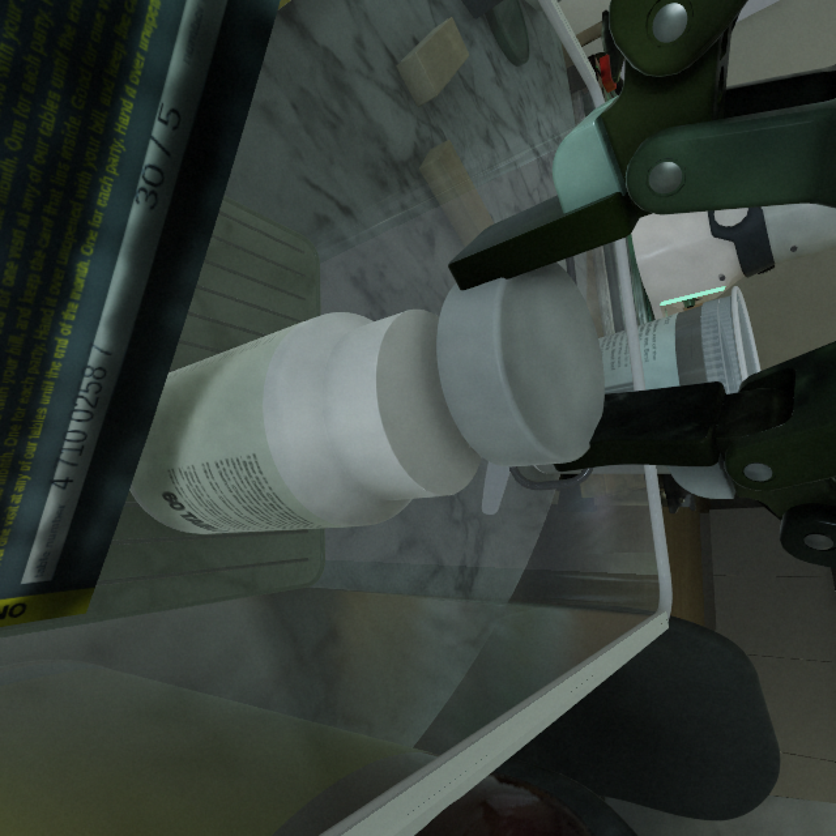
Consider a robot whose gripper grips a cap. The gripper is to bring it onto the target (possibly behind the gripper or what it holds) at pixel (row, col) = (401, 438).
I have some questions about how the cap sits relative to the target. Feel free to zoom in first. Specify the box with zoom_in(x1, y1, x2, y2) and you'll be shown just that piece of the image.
zoom_in(260, 240, 660, 640)
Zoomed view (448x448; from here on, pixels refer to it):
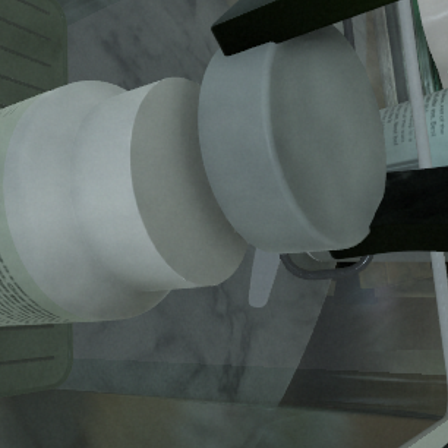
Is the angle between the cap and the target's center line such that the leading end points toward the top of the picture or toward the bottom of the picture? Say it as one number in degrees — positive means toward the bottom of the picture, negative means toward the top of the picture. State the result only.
0
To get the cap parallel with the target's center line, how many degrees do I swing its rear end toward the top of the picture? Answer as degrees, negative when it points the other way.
0
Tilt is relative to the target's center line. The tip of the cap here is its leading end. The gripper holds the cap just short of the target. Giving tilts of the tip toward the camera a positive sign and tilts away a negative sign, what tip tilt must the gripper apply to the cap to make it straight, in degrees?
+7°
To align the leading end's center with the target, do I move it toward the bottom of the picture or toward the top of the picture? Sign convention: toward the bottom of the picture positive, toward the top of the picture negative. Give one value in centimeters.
0.41
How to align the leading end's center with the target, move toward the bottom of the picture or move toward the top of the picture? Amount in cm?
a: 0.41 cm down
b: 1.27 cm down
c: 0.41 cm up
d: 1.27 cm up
a
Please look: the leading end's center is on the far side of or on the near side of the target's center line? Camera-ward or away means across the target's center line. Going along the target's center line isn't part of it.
Far side
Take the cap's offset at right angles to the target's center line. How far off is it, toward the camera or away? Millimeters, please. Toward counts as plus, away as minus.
-19.6 mm
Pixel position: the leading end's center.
(269, 144)
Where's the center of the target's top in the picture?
(200, 180)
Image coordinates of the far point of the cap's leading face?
(321, 134)
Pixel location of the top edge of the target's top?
(177, 75)
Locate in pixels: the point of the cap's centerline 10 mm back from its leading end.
(310, 135)
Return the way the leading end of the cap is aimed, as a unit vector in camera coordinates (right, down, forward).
[-0.73, 0.13, 0.67]
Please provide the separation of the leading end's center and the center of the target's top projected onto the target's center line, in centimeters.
0.64 cm
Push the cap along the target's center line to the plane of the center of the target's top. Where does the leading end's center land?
(243, 150)
